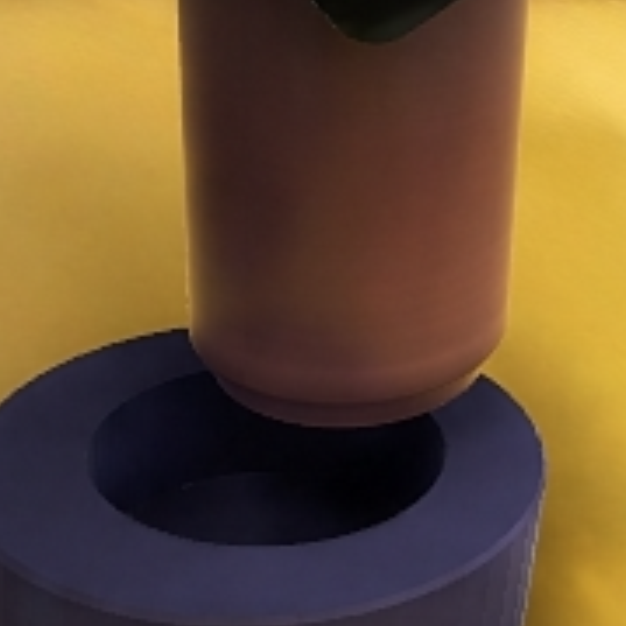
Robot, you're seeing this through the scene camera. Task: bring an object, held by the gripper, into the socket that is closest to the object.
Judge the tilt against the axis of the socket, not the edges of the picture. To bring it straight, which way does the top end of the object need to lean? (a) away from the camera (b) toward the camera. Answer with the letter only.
a
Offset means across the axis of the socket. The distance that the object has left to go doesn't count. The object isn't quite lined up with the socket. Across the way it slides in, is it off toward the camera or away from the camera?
away
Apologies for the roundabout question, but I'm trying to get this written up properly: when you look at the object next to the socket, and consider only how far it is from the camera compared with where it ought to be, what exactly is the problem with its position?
It's too far from the camera
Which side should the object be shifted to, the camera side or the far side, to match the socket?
The camera side, 9.6 mm.
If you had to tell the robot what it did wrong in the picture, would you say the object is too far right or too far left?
I'd say it's too far right.
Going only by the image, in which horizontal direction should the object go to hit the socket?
Leftward
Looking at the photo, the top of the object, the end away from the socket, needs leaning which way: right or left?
right
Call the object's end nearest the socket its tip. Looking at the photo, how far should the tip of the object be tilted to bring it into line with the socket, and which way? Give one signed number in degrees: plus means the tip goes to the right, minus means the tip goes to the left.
-4.0°
